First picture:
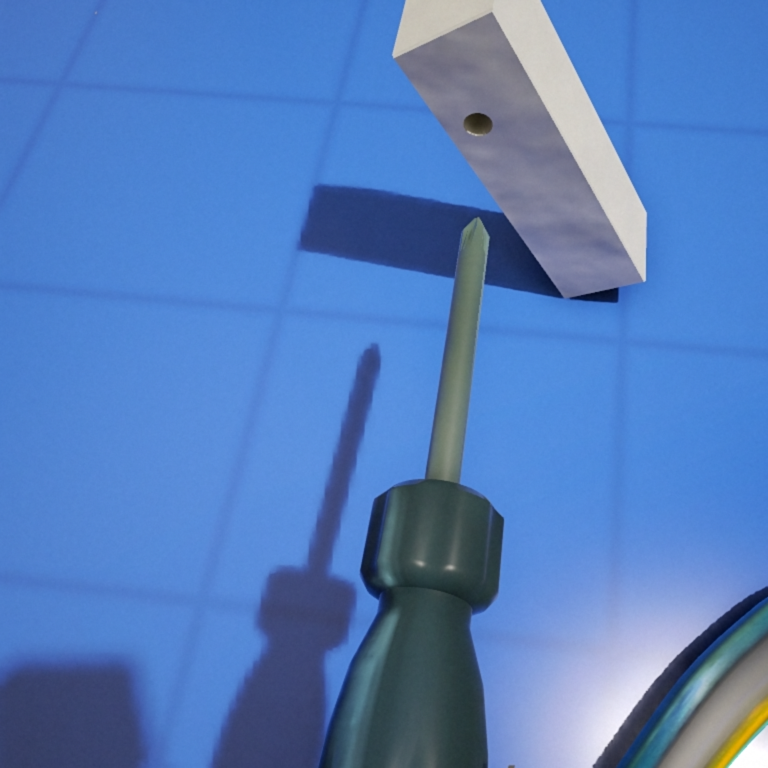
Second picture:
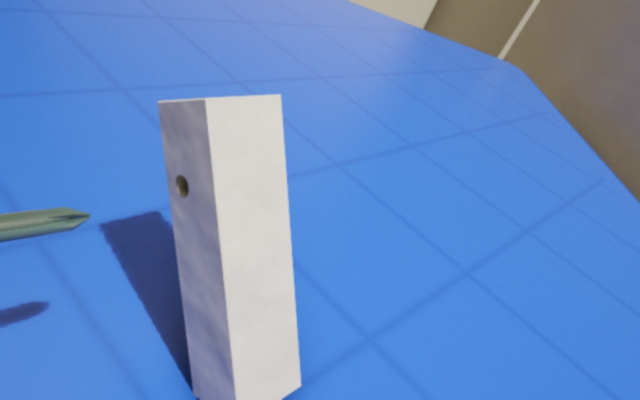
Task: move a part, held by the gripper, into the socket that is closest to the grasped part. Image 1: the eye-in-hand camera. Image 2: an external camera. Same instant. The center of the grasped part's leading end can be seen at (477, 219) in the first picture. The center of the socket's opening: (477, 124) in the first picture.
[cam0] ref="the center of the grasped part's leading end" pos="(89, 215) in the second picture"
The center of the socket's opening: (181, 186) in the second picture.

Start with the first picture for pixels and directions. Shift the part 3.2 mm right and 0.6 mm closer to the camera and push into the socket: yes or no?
No. That move goes the wrong way. Tilt the part's tail end 6 degrees farther from the camera, pivoting on its leading end. Move the part 3.2 mm left and 0.6 mm closer to the camera. Then push it straight in.
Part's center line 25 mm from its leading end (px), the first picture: (466, 306)
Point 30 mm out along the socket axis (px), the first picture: (462, 222)
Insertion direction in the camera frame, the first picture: [0.17, -0.87, 0.46]
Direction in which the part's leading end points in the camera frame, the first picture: [0.16, -0.82, 0.55]
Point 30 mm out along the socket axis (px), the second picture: (75, 207)
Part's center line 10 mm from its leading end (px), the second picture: (46, 221)
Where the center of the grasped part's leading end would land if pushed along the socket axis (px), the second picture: (187, 194)
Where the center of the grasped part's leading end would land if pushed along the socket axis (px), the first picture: (490, 128)
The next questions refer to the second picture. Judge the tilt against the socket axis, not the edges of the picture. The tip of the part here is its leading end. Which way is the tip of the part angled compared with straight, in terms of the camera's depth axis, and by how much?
Away from the camera, 5°
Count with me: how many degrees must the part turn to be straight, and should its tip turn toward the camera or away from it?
5 degrees, toward the camera.
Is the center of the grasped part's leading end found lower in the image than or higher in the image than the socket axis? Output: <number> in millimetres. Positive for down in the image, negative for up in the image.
+2.7
